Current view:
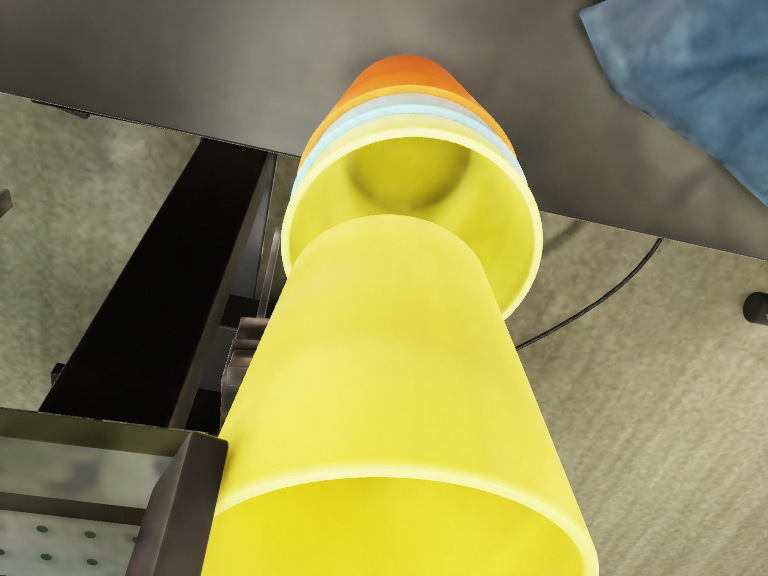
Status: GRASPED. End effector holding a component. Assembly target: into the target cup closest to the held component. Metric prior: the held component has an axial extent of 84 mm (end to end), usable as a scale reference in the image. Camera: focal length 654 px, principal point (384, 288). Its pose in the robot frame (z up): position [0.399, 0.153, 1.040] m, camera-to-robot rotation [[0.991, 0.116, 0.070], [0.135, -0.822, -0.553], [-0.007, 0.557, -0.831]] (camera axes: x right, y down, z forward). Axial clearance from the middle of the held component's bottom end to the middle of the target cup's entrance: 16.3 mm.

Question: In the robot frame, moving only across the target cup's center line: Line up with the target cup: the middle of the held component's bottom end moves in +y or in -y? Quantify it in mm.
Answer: +y, 3.8 mm
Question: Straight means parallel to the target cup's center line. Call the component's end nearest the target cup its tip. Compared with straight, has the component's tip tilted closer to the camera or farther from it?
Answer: Closer to the camera.
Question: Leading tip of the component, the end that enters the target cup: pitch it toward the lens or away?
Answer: Away
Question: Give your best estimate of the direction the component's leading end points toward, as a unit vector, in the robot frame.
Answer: [-0.01, 0.12, -0.99]
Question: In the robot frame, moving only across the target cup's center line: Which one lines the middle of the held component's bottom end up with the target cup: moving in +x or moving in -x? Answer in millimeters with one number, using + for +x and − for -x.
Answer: 6.6
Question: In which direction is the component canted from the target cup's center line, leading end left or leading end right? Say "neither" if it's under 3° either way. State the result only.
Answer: neither
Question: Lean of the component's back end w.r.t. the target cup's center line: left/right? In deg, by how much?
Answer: left, 1°
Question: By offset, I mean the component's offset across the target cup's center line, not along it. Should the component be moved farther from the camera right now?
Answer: No
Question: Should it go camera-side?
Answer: Yes.
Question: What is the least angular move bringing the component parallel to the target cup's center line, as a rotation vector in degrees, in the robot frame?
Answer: [-7, -1, 0]
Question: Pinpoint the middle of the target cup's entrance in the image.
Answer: (411, 254)
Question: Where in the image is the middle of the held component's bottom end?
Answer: (387, 292)
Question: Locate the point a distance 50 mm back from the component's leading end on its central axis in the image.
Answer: (385, 439)
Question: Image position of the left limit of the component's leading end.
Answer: (290, 294)
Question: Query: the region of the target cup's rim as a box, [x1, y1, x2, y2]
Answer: [288, 137, 535, 349]
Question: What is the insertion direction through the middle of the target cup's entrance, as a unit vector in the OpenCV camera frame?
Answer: [0.01, -0.56, 0.83]
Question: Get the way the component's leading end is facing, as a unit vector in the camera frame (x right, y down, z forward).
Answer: [0.01, -0.65, 0.76]
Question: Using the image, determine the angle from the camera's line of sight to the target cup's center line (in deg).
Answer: 31°
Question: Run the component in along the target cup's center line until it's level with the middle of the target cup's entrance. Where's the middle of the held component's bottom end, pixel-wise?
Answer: (387, 262)
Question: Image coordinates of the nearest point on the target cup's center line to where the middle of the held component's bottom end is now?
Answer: (413, 284)
